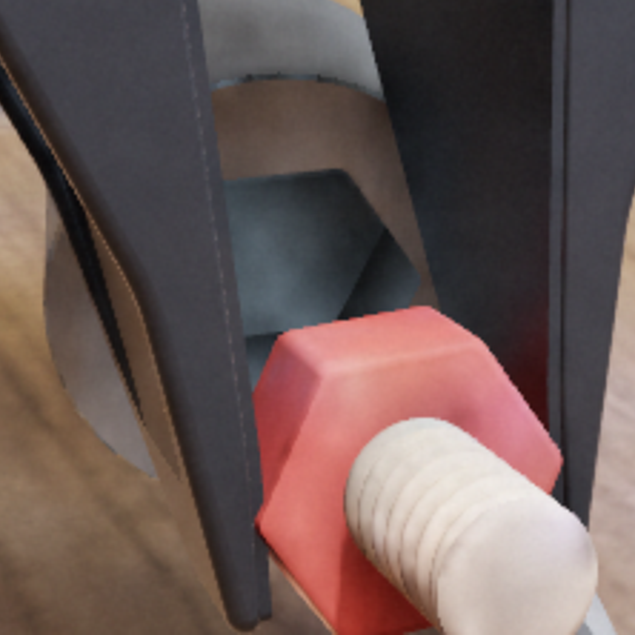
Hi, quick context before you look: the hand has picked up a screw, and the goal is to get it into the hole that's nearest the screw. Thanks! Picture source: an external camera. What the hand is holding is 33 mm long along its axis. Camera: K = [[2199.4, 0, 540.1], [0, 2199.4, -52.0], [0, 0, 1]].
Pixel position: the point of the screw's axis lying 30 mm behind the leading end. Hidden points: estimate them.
[504, 572]
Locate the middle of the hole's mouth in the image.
[278, 295]
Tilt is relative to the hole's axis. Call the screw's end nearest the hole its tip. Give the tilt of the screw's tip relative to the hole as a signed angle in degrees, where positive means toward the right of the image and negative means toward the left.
-13.1°
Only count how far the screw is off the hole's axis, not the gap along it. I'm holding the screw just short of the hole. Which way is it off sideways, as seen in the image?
Right.
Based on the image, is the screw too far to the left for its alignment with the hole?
No
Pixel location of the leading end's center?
[362, 447]
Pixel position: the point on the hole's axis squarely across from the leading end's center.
[313, 438]
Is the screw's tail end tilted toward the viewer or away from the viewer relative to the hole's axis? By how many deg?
toward, 4.3 deg
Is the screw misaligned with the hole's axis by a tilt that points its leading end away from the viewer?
yes
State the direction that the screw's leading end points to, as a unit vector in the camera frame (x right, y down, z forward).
[-0.40, -0.08, 0.91]
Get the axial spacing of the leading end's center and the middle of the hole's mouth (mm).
31.6 mm
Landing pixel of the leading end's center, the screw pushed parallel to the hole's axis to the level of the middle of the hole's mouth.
[320, 303]
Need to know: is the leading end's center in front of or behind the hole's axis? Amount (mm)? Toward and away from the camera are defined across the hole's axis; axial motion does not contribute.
behind, 2.0 mm
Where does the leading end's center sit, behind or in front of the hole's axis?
behind
